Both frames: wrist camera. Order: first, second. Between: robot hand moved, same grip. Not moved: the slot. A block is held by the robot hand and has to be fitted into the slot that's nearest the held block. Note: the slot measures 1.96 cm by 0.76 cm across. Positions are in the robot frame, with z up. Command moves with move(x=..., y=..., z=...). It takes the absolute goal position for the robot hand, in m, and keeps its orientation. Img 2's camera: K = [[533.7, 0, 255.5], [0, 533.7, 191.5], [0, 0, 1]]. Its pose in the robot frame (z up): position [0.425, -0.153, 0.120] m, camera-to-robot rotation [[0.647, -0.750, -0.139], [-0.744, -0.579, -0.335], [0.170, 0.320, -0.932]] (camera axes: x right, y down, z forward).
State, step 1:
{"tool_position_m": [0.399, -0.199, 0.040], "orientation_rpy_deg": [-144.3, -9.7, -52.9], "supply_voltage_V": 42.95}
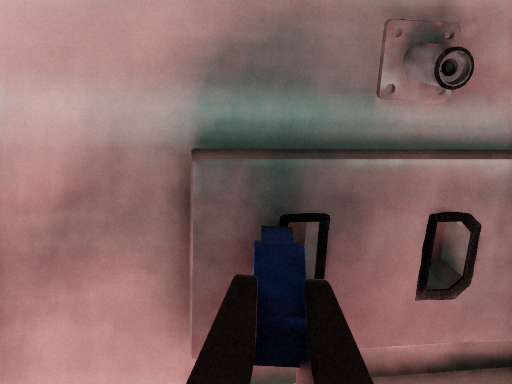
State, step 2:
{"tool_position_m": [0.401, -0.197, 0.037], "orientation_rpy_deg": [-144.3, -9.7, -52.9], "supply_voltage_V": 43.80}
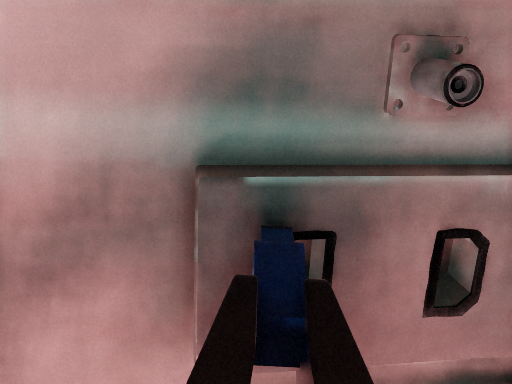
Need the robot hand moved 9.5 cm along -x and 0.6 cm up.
move(x=0.306, y=-0.197, z=0.043)
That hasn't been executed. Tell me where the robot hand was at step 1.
[0.399, -0.199, 0.040]
